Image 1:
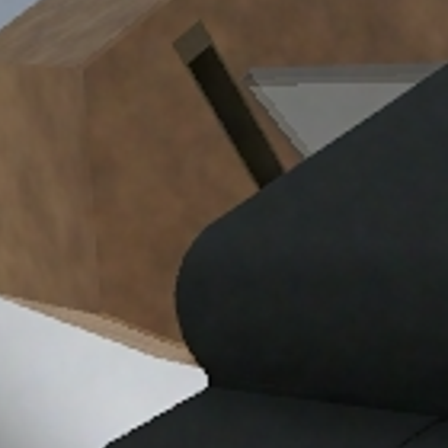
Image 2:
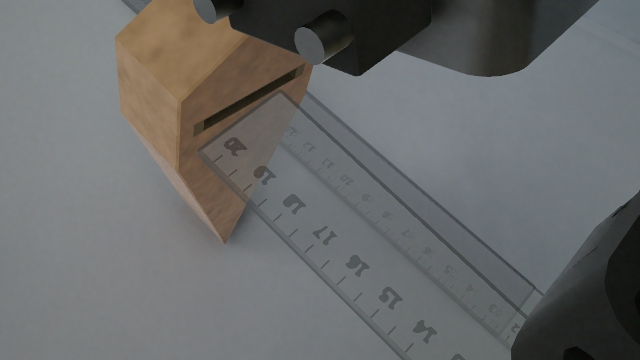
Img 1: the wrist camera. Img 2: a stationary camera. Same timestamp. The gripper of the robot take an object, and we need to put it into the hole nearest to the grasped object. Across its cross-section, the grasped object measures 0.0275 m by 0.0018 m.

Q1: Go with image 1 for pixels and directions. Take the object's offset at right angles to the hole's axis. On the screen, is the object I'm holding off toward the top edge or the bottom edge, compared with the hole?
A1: top
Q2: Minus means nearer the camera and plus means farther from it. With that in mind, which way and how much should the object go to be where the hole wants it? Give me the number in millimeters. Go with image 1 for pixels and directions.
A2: -6.3 mm
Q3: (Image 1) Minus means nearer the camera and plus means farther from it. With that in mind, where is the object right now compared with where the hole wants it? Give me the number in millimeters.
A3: +6.3 mm
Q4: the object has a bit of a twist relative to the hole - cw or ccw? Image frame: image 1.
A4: ccw
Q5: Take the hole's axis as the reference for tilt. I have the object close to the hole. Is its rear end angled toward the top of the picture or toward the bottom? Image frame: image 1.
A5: Top
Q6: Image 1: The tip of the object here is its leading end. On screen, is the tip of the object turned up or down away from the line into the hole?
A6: down
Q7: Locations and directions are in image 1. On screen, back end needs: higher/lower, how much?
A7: Lower, 4°
